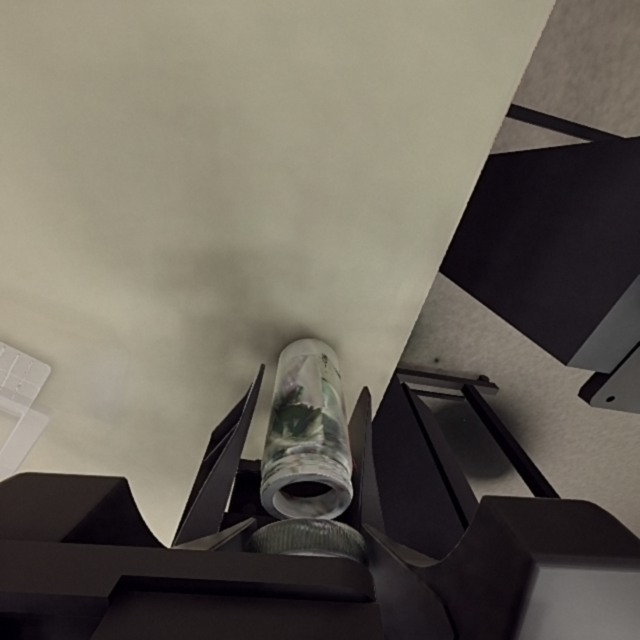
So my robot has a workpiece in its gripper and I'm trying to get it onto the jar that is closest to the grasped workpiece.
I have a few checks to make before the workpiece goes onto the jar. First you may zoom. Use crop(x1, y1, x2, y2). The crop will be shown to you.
crop(170, 430, 380, 640)
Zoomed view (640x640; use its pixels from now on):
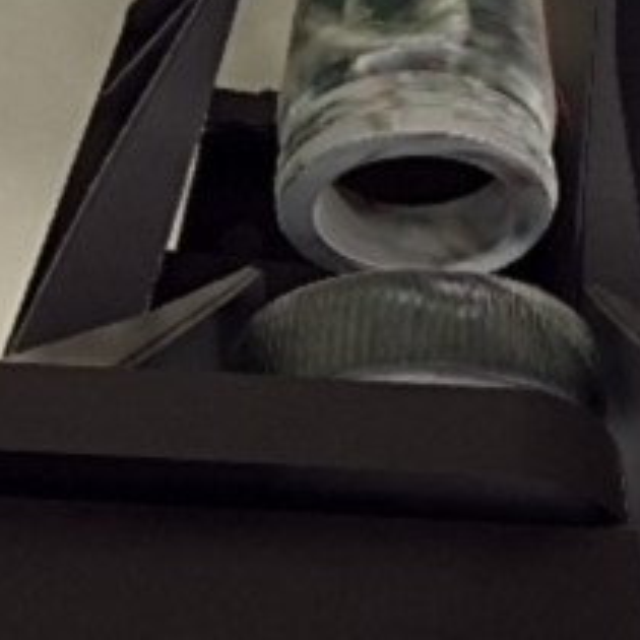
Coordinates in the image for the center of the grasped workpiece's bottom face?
[416, 358]
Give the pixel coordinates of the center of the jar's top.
[415, 216]
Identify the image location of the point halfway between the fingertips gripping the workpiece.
[415, 301]
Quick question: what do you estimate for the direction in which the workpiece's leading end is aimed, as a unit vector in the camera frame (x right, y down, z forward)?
[-0.02, -0.49, 0.87]
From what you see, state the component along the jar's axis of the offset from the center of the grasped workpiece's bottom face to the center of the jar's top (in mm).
17.6
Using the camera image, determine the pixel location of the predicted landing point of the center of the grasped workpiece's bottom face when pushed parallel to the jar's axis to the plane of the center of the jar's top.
[417, 226]
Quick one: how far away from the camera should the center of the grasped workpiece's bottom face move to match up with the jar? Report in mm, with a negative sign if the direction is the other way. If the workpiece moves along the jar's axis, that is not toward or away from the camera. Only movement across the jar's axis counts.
-3.0
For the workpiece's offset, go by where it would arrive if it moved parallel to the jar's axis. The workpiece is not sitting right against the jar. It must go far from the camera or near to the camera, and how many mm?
Near to the camera, by 3.0 mm.
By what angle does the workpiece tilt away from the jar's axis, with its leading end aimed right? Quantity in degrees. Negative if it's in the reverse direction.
0.6
